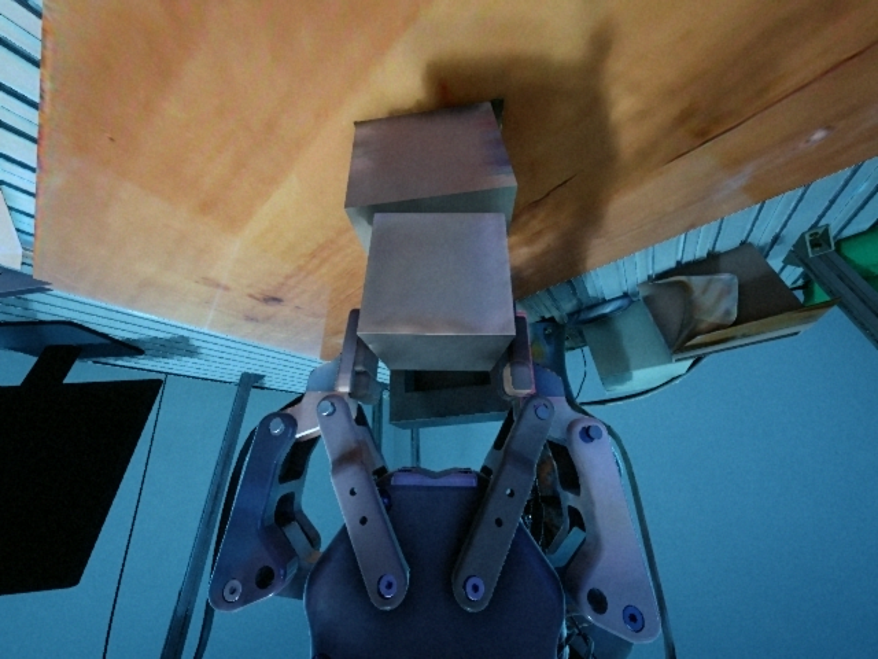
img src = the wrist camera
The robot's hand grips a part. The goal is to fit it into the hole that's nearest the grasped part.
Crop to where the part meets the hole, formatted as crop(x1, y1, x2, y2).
crop(330, 220, 580, 470)
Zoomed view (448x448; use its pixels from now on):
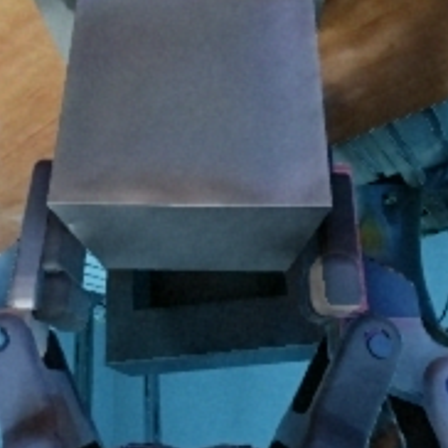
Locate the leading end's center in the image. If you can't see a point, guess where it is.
[196, 186]
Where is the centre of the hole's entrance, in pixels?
[203, 230]
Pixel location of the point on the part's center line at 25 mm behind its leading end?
[195, 153]
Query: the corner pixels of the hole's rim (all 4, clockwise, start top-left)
[131, 176], [265, 159], [288, 295], [132, 310]
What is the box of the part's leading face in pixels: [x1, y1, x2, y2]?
[103, 112, 286, 272]
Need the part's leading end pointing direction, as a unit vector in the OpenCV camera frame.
[0.02, 0.37, 0.93]
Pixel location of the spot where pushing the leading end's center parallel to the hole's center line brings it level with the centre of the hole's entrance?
[208, 230]
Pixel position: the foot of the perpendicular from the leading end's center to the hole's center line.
[191, 186]
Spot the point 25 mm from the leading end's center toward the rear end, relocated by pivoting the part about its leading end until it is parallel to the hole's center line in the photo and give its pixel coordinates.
[186, 146]
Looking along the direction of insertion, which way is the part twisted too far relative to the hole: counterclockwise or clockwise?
clockwise
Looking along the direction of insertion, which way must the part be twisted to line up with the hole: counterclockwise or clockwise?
counterclockwise
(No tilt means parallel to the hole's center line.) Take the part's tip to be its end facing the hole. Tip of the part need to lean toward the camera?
Yes
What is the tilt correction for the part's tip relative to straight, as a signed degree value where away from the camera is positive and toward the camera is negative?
-6°
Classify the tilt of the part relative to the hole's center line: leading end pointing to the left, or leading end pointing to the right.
Left
